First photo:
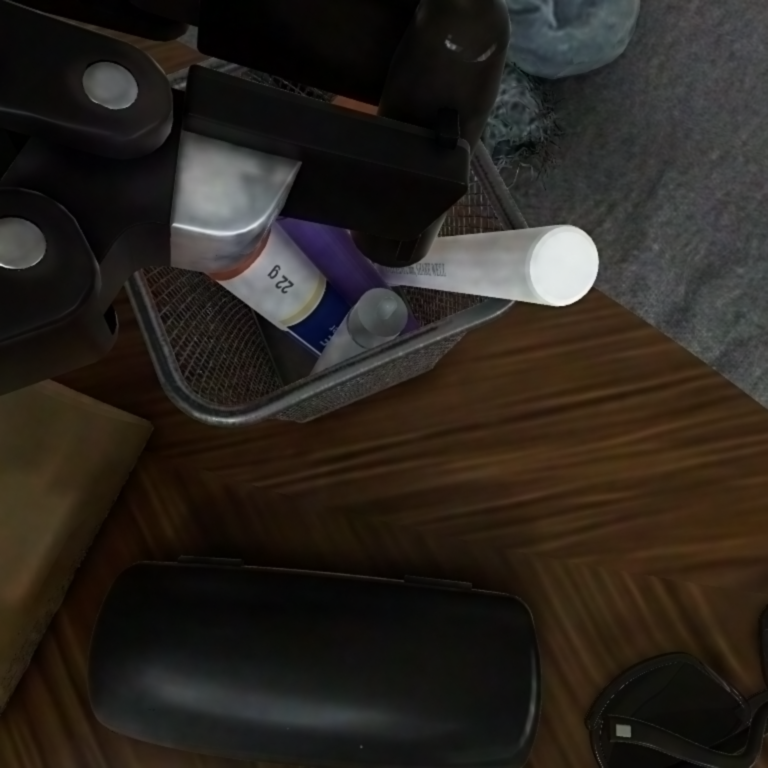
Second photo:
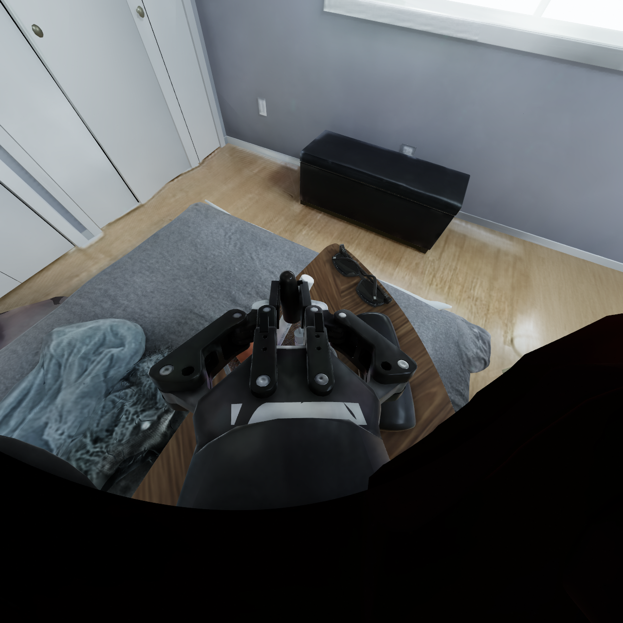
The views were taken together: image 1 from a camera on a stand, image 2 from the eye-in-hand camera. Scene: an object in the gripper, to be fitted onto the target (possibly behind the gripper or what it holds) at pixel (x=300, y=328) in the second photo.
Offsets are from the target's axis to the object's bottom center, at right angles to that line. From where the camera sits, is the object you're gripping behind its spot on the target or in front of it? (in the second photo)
Behind
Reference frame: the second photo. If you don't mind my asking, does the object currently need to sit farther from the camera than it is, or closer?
closer
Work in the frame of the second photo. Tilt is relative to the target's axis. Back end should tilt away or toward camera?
toward
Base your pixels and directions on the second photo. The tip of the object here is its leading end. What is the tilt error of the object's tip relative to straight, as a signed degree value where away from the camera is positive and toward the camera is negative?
-11°
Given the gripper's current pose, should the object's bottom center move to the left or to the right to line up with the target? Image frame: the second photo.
Right
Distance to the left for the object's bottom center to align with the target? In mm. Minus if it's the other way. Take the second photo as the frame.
-6.1
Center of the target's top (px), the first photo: (388, 302)
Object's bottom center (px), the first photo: (392, 228)
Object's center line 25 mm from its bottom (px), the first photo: (419, 151)
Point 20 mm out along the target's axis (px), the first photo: (386, 268)
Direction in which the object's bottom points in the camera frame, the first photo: [-0.17, 0.24, 0.96]
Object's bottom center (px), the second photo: (292, 316)
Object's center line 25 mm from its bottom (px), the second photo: (290, 298)
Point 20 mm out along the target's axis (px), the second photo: (299, 319)
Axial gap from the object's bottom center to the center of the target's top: 26.3 mm
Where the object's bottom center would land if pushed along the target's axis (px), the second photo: (294, 328)
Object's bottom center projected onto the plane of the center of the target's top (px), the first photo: (393, 280)
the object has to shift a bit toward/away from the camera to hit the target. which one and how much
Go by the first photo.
toward, 6.1 mm
